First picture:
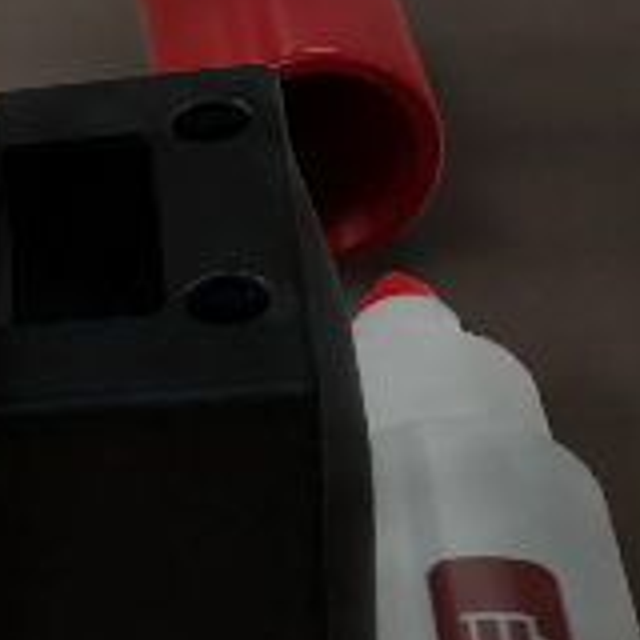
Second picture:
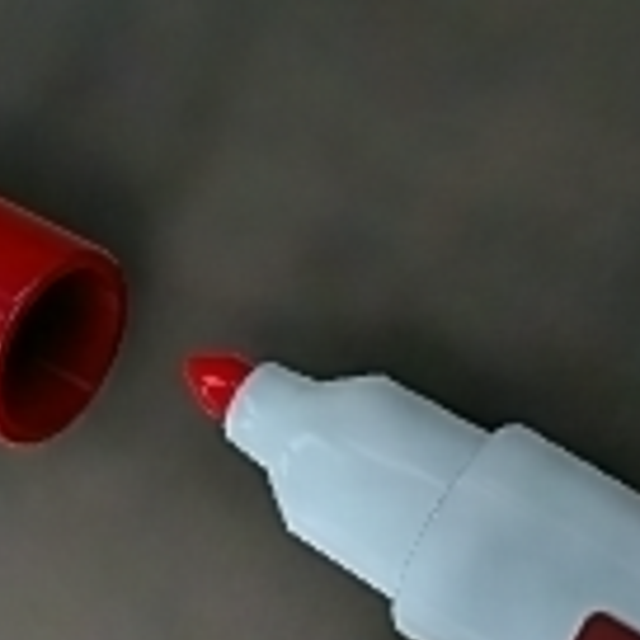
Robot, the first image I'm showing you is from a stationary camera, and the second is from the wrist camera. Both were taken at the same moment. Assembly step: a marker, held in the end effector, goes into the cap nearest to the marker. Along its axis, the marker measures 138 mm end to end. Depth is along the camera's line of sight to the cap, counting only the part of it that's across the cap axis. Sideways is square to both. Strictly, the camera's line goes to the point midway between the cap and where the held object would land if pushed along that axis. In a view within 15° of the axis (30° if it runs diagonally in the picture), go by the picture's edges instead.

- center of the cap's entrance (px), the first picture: x=308, y=167
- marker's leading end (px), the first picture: x=393, y=283
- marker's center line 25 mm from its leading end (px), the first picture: x=441, y=545
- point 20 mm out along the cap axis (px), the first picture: x=357, y=349
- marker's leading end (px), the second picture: x=192, y=364
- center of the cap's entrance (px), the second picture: x=62, y=350
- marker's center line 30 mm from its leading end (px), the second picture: x=527, y=567
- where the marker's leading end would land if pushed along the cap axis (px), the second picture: x=85, y=307
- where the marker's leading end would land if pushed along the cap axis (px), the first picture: x=363, y=184
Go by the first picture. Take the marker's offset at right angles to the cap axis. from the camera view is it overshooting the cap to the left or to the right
to the right
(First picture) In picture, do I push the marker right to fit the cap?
No
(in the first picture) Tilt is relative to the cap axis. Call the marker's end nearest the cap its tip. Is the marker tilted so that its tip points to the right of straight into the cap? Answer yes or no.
yes
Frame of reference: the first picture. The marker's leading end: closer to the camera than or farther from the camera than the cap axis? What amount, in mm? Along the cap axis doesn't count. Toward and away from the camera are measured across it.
farther, 2.4 mm
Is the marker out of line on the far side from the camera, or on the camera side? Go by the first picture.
On the far side from the camera, 2.4 mm.
